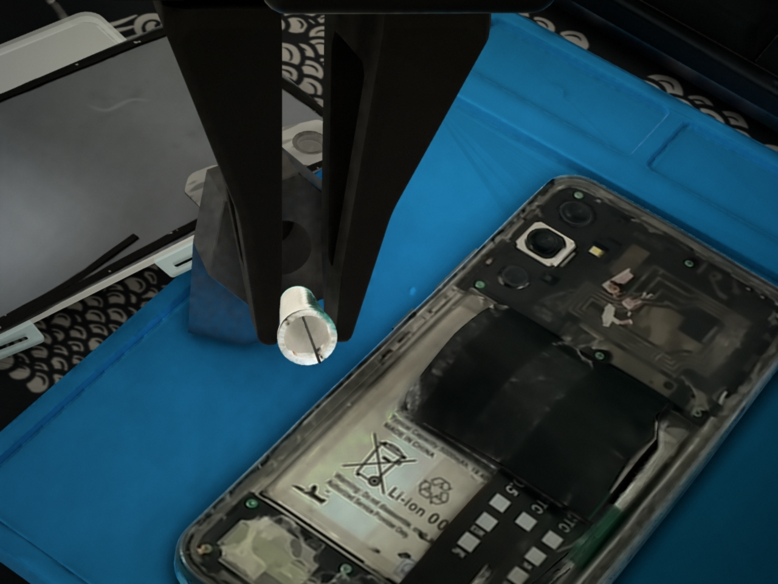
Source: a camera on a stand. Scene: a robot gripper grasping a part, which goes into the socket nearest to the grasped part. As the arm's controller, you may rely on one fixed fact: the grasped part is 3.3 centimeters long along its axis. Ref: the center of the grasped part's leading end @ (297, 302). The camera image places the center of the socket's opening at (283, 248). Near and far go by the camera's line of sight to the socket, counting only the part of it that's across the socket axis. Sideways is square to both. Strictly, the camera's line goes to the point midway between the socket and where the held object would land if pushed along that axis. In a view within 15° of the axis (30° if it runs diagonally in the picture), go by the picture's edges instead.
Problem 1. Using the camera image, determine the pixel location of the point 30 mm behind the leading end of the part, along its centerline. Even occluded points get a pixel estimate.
(312, 353)
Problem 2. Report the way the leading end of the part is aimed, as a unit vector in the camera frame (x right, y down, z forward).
[-0.15, -0.32, 0.93]
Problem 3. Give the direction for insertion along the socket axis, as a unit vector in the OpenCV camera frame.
[-0.24, -0.33, 0.91]
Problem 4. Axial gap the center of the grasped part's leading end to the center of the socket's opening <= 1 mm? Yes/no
no
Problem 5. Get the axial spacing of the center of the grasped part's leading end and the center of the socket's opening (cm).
1.77 cm
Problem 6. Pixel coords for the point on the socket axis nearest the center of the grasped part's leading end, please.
(299, 274)
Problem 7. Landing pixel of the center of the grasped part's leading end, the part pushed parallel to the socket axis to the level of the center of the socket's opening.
(281, 274)
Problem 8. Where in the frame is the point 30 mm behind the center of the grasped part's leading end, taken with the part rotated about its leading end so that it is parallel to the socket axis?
(327, 354)
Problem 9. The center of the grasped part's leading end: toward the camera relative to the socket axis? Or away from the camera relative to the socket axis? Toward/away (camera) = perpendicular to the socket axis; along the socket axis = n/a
away
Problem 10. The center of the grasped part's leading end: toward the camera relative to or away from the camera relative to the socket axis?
away
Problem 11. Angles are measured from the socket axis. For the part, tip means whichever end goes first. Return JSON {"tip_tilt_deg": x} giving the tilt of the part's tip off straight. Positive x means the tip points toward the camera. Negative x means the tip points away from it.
{"tip_tilt_deg": -3}
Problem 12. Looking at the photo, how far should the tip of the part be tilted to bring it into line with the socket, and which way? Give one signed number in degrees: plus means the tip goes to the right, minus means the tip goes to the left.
-4°
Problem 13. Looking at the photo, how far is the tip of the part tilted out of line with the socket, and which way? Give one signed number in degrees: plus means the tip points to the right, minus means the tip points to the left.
4°
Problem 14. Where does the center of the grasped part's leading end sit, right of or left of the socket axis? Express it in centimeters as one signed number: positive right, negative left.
-0.32
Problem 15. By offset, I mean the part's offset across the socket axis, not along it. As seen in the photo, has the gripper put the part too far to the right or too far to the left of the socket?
It has put it too far to the left.
